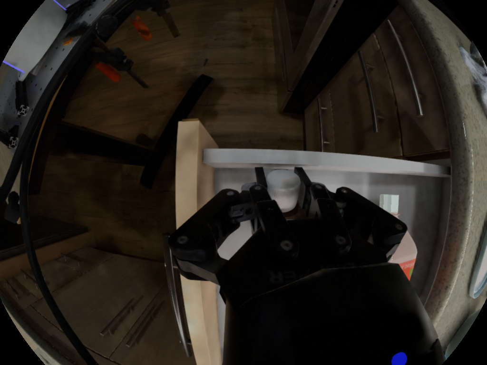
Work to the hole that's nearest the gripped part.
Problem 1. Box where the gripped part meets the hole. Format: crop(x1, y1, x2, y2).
crop(240, 150, 340, 250)
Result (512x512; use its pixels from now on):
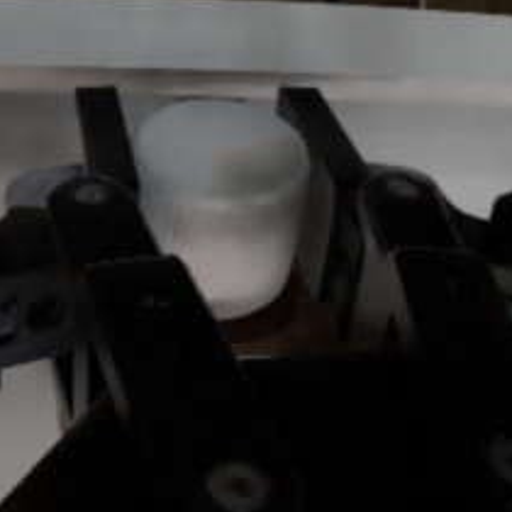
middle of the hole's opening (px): [214, 285]
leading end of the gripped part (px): [202, 257]
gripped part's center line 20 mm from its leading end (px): [213, 162]
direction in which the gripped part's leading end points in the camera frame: [0.02, 0.82, 0.58]
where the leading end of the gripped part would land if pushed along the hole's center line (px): [200, 274]
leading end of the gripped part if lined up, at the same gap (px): [217, 268]

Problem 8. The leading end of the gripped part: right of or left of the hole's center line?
left

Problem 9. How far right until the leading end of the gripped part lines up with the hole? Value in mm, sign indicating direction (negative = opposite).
+3

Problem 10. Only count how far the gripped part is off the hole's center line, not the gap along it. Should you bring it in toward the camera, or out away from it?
In toward the camera

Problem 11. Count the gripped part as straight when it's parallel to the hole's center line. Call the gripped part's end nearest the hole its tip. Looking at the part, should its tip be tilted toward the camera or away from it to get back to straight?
toward

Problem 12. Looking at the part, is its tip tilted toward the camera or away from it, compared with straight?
away
